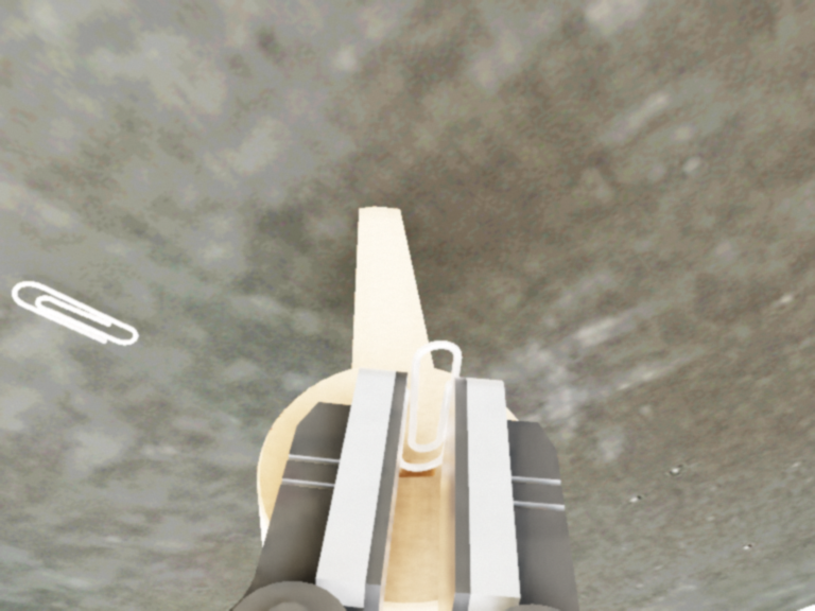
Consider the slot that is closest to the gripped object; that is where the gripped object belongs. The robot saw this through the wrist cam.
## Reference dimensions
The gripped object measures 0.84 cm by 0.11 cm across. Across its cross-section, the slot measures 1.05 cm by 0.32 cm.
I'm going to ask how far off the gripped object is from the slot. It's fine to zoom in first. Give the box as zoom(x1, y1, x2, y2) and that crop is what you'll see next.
zoom(340, 330, 520, 510)
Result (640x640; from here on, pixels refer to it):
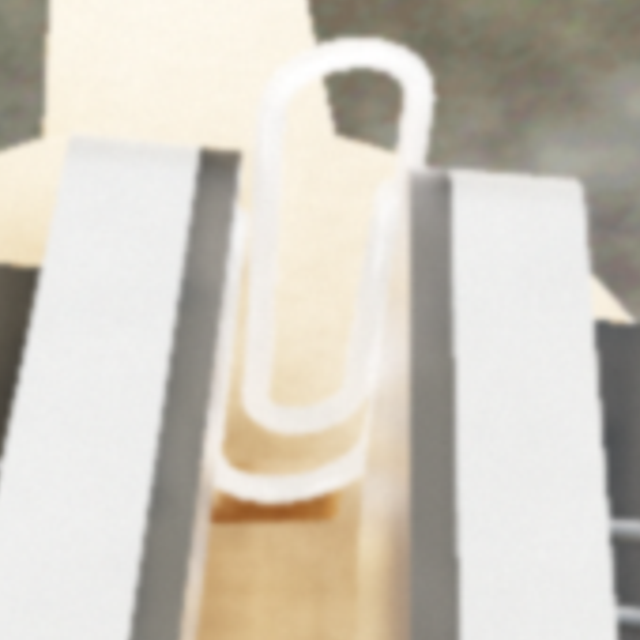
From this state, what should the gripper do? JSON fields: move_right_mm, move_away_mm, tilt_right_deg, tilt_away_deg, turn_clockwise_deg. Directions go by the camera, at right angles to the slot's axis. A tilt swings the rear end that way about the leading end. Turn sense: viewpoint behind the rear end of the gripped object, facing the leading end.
{"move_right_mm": -2.8, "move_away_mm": 0.3, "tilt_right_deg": 1, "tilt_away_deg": 0, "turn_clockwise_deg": 5}
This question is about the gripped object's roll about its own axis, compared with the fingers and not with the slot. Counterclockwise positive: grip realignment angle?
-13°
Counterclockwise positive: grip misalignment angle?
+13°
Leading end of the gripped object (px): (287, 495)
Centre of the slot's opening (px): (222, 492)
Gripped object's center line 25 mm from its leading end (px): (330, 119)
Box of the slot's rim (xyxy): [103, 460, 340, 525]
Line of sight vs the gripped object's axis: 34°
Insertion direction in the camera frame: [-0.08, 0.71, 0.70]
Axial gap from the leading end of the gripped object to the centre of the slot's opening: 1 mm
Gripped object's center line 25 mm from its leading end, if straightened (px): (344, 117)
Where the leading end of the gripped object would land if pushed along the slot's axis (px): (285, 506)
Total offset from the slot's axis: 3 mm
